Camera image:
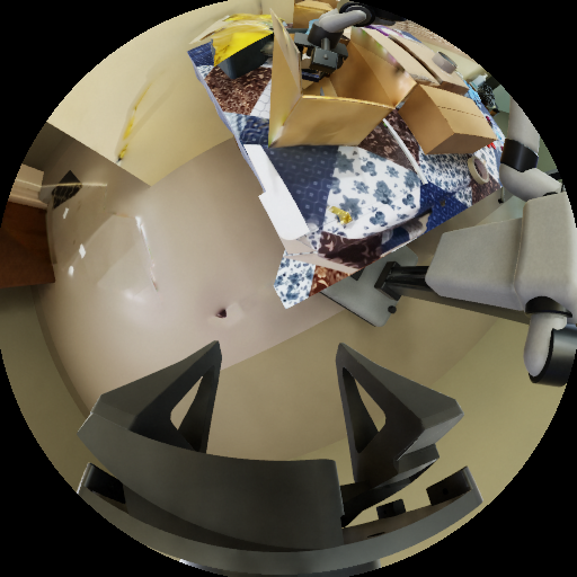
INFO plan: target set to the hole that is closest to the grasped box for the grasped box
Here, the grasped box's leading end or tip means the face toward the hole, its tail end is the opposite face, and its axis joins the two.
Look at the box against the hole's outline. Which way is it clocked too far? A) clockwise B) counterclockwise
A

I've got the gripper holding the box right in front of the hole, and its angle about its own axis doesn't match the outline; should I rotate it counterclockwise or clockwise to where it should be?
Rotate it 11° counterclockwise.

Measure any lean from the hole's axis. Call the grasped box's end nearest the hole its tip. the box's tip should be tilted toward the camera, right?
yes
